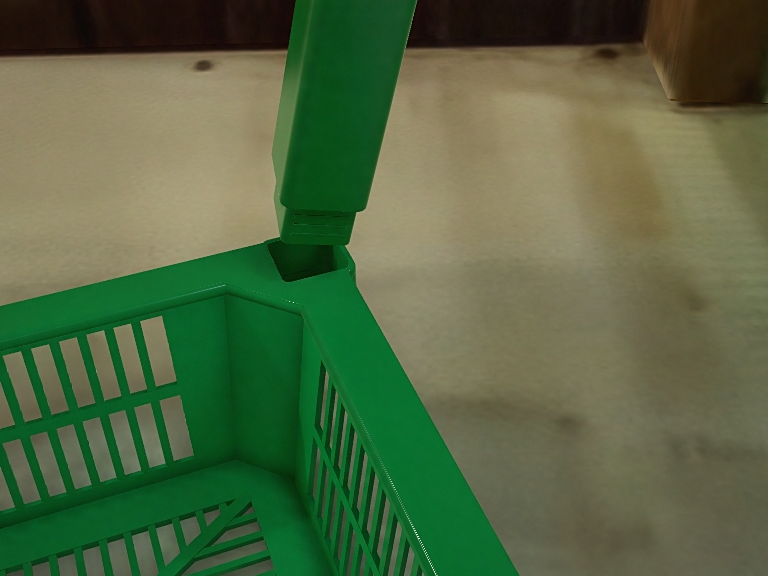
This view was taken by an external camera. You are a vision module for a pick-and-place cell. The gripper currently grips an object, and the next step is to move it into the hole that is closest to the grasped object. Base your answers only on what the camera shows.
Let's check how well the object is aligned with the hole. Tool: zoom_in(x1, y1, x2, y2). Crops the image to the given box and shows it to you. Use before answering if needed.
zoom_in(40, 0, 490, 450)
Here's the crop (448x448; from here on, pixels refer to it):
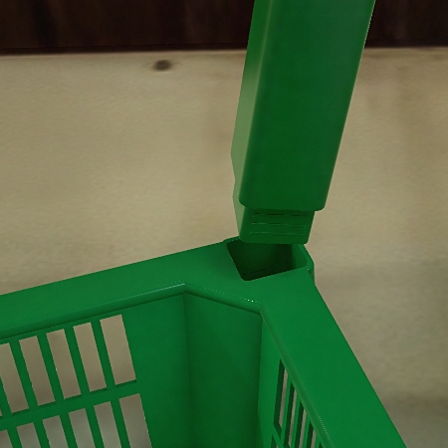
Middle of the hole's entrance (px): (266, 253)
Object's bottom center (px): (270, 221)
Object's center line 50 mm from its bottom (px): (309, 23)
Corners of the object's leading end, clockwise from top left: (232, 198), (298, 201), (309, 245), (239, 243)
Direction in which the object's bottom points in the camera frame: [-0.20, 0.72, 0.66]
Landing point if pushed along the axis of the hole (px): (273, 266)

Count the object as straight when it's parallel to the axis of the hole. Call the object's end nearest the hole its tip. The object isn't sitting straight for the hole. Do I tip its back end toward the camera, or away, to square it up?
Away

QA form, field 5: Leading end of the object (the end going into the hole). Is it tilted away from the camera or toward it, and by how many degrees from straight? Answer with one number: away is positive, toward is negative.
4°

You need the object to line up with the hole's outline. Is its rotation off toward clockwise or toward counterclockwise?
It's off toward clockwise.

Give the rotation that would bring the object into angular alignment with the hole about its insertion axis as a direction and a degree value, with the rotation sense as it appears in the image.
anticlockwise 10 deg

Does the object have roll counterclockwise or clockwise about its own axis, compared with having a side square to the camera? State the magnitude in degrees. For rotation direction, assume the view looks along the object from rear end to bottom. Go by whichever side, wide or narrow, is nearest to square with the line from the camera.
Counterclockwise, 15 degrees

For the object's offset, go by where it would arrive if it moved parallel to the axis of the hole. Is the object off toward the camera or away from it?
toward

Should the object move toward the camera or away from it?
away

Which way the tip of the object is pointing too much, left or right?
It points too much to the left.

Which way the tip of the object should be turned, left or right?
It should be turned to the right.
